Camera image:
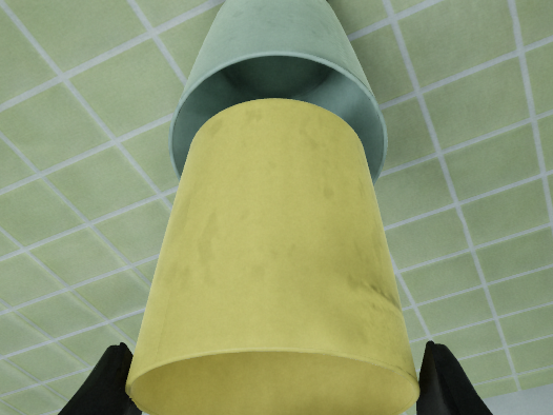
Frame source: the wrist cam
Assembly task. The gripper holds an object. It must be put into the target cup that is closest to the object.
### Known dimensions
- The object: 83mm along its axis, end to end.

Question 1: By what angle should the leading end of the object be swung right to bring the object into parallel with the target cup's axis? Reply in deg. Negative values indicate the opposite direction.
-1
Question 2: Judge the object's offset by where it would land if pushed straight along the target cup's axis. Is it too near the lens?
Yes
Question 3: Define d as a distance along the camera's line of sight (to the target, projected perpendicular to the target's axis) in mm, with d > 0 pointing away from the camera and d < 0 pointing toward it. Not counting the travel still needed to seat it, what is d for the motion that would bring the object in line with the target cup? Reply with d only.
5.4
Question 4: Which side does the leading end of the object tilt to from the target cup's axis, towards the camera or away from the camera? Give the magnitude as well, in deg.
14 degrees towards
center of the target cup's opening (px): (278, 154)
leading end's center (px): (276, 154)
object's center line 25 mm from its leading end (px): (276, 217)
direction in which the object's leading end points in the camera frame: [-0.01, -0.87, 0.50]
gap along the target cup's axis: 7.2 mm
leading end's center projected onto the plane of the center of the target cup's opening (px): (276, 141)
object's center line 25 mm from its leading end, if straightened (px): (277, 204)
